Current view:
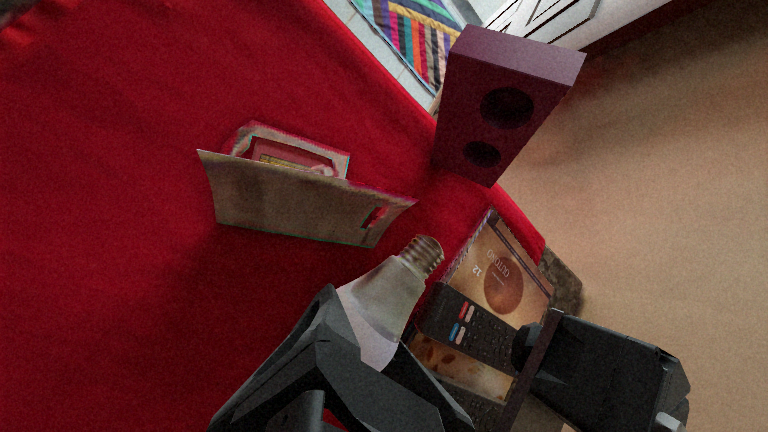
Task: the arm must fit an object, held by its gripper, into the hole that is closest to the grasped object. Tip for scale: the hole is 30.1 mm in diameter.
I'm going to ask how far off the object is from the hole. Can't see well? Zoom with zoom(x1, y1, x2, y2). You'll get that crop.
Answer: zoom(230, 62, 600, 432)
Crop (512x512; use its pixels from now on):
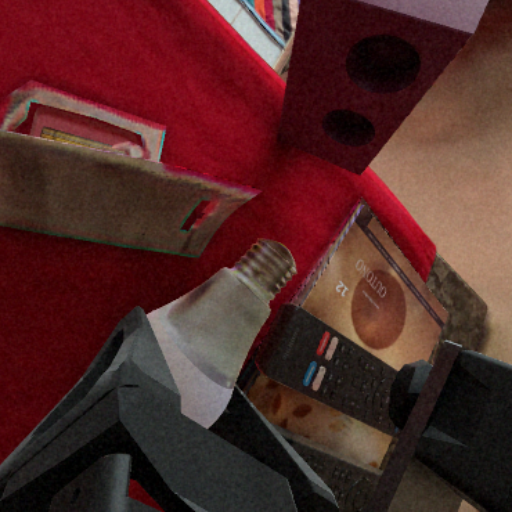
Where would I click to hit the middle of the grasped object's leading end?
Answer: (284,247)
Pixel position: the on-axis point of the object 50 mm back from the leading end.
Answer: (218,320)
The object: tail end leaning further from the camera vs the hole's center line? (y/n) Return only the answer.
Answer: Yes
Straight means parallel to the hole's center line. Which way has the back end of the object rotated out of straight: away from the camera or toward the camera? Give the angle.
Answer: Away from the camera, 5°
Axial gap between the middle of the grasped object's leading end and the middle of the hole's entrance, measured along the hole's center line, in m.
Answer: 0.0798 m
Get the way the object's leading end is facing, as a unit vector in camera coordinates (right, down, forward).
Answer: [0.68, -0.72, 0.09]
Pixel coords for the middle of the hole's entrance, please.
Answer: (347,128)
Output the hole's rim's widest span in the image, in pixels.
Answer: 55 px
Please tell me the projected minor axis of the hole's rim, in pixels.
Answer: 34 px
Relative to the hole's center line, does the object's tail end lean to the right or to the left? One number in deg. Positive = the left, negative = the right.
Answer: +14
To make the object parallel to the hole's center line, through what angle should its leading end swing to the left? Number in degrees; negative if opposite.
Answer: +14
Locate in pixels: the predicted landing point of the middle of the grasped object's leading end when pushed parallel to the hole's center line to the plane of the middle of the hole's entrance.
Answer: (347,129)
